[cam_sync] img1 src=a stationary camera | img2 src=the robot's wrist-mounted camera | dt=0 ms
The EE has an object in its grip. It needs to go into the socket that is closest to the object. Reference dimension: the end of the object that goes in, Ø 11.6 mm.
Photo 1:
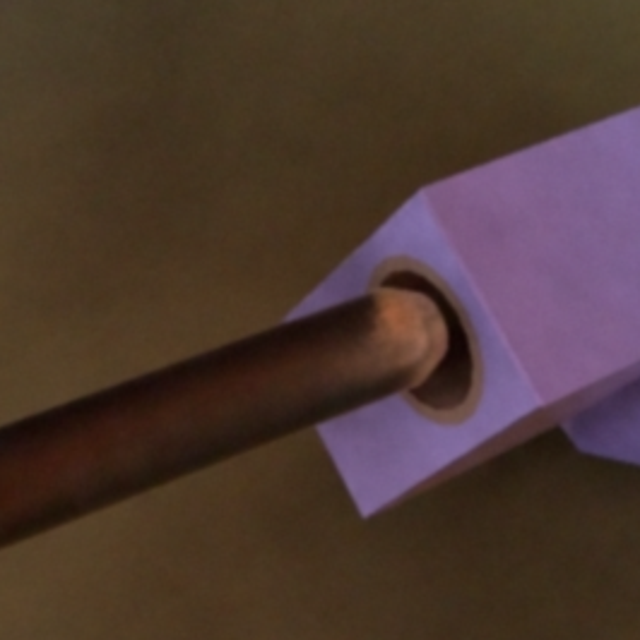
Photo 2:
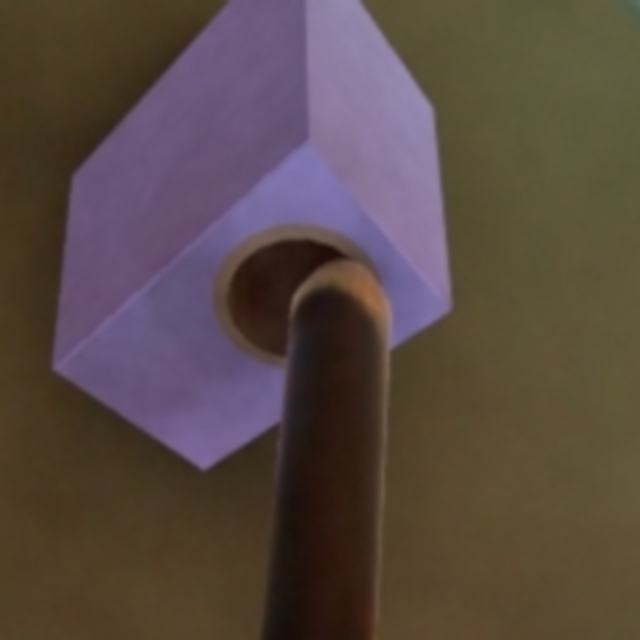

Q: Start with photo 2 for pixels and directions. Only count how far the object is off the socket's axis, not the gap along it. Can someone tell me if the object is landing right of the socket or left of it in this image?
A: It's landing right of it.
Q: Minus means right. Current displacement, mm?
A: -5.4 mm
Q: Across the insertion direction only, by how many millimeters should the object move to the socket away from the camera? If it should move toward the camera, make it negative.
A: +4.6 mm
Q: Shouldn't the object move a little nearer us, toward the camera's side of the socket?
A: No
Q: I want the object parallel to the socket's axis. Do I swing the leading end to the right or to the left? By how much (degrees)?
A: left, 4.8°
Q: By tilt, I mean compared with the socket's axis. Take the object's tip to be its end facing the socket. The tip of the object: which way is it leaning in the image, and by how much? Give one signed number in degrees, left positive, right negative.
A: -4.8°
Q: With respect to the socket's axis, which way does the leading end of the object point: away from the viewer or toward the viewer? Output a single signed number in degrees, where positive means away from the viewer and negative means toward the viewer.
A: -0.5
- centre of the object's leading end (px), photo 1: (427, 325)
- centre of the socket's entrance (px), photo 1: (422, 340)
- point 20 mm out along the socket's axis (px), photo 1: (285, 399)
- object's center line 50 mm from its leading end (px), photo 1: (22, 480)
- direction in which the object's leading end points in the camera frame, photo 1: [0.86, -0.26, 0.44]
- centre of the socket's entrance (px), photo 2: (297, 303)
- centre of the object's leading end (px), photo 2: (342, 288)
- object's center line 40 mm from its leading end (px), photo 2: (321, 588)
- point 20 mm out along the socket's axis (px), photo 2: (300, 434)
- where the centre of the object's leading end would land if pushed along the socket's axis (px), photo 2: (341, 267)
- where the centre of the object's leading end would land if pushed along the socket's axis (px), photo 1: (449, 316)
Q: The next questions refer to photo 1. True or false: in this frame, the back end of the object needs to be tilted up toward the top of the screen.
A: False
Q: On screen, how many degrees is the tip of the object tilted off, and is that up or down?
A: 2.0°, down
